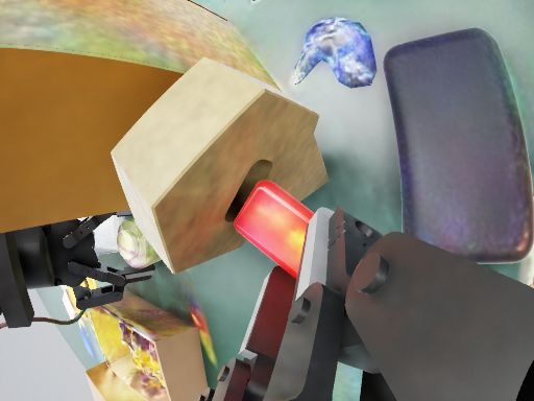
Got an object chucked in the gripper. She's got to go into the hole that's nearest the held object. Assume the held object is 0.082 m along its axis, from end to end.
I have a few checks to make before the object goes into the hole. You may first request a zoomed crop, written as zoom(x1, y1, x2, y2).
zoom(150, 120, 310, 280)
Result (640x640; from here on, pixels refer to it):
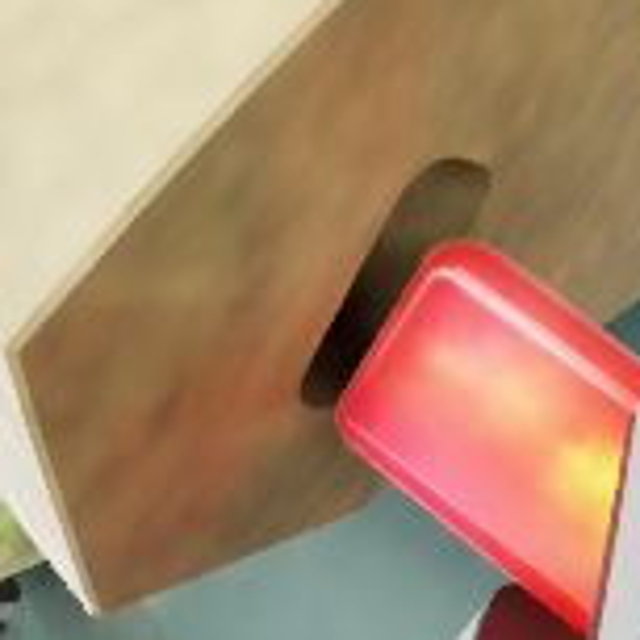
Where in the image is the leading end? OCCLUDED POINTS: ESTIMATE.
x=389, y=326
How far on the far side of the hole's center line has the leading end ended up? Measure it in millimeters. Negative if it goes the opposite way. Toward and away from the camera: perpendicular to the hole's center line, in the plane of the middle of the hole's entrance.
-0.4
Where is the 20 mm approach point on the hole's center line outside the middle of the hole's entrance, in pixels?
x=550, y=427
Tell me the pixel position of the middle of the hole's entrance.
x=393, y=291
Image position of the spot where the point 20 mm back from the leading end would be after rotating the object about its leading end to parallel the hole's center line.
x=547, y=466
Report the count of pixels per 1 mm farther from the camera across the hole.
4.4
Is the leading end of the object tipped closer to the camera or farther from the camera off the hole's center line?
Closer
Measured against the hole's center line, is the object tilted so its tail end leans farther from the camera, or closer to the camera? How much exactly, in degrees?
Farther, 7.3 deg
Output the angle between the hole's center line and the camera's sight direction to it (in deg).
65.3 deg
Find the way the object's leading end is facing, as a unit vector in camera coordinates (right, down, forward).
[-0.77, -0.60, 0.23]
